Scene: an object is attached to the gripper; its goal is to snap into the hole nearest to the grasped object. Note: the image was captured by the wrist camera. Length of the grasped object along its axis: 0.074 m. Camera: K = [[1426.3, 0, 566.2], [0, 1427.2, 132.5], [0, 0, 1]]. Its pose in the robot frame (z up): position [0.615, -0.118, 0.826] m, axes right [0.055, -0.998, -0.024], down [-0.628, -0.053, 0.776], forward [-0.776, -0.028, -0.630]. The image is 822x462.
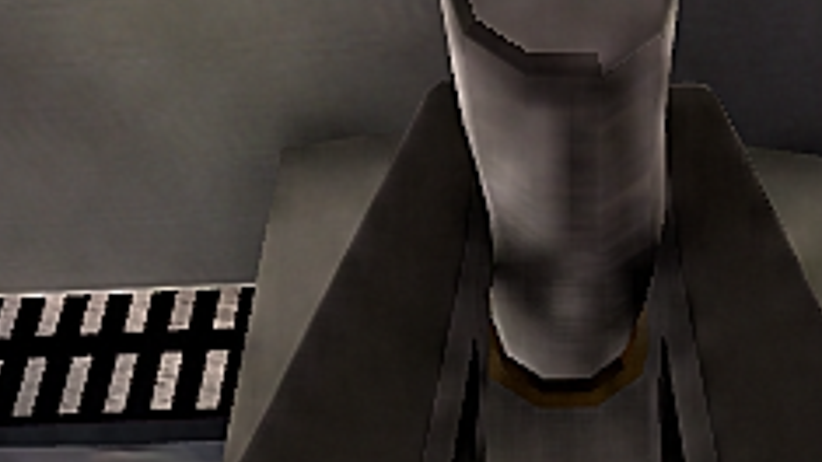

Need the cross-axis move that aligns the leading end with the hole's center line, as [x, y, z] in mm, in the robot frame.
[0.1, -0.1, -0.5]
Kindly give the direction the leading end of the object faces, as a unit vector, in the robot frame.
[-0.92, -0.03, -0.39]
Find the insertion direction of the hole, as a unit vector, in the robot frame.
[-0.98, -0.03, -0.21]
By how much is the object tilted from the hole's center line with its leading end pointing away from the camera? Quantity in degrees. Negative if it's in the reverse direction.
11
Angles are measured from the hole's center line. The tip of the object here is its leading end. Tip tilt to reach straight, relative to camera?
11° toward the camera.
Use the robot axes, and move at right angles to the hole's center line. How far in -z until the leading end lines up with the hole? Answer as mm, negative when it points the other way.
0.5
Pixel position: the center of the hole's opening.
x=563, y=328
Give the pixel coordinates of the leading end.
x=562, y=315
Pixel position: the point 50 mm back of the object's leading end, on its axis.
x=573, y=158
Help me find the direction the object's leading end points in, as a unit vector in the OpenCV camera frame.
[-0.01, 0.28, 0.96]
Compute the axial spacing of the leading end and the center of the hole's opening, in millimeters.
4.7 mm
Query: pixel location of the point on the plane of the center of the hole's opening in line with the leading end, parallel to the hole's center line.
x=561, y=334
